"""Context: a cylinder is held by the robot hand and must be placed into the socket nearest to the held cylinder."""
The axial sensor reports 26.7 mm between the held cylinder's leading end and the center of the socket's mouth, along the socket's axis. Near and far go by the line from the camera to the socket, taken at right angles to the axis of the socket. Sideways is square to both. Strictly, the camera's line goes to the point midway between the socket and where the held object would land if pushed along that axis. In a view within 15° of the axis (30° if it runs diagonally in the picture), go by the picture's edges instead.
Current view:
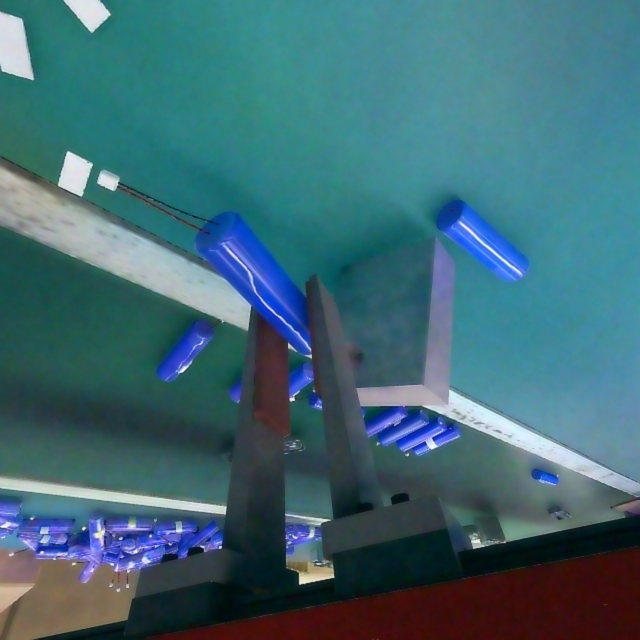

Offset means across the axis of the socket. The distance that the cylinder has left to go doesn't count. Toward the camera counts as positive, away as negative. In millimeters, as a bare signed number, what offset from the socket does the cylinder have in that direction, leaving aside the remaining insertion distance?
2.5
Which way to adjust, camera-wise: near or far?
Far.
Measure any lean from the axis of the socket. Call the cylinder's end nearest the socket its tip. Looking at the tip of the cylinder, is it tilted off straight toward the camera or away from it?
Away
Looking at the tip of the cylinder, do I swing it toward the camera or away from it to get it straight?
Toward
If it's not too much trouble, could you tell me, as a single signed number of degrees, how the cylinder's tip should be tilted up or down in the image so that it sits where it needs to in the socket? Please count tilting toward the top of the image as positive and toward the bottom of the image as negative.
+10°
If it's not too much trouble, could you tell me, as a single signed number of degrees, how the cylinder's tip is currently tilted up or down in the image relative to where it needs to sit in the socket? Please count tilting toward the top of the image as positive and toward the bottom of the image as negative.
-10°
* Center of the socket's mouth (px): [345, 359]
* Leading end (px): [313, 338]
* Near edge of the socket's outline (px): [358, 367]
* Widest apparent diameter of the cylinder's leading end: 40 px
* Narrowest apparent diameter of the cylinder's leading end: 28 px
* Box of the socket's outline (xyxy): [330, 341, 362, 378]
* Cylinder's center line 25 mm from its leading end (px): [283, 305]
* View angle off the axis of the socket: 45 degrees
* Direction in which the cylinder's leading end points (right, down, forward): [0.46, 0.56, 0.69]
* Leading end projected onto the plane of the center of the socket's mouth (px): [348, 362]
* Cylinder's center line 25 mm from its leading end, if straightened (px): [273, 311]
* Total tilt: 12 degrees
